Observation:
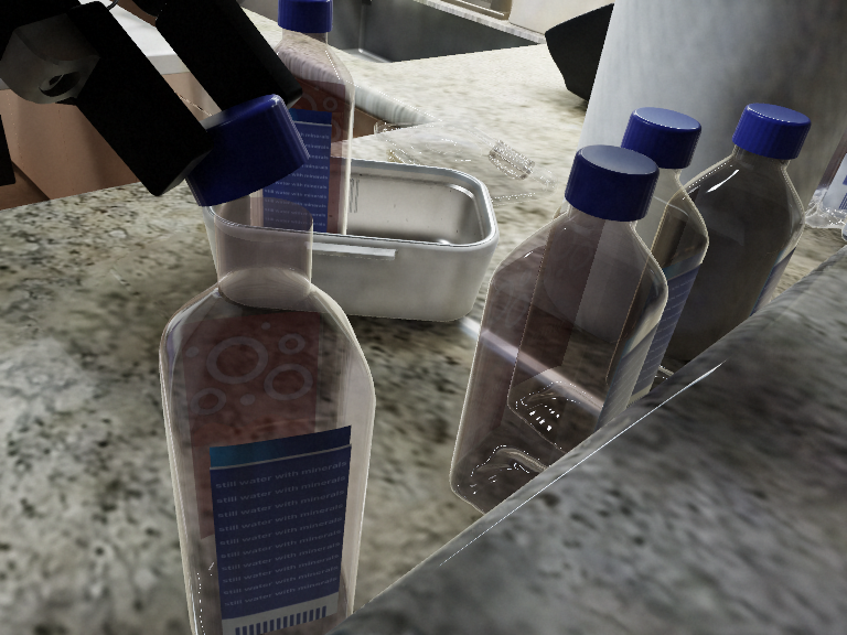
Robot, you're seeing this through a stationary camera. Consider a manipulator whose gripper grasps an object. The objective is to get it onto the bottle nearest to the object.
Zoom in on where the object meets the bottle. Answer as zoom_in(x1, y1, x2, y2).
zoom_in(120, 70, 350, 300)
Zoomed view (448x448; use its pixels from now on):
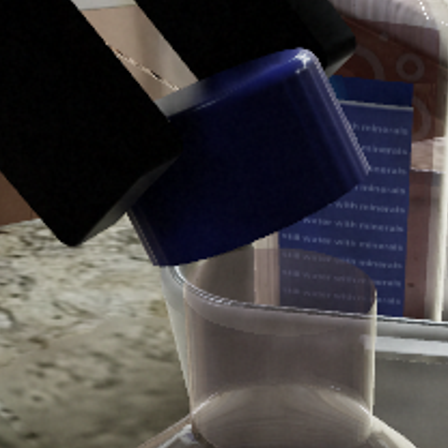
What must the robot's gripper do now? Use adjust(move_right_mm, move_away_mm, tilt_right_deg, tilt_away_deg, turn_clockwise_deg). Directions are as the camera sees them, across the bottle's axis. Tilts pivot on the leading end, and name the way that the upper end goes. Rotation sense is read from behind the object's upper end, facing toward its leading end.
adjust(2.4, -1.2, 25, -13, 0)
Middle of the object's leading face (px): [261, 212]
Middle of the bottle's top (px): [281, 289]
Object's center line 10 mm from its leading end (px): [225, 141]
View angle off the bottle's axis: 63°
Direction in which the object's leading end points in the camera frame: [0.34, 0.83, 0.44]
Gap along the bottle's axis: 10.6 mm
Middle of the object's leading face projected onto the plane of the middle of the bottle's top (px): [262, 285]
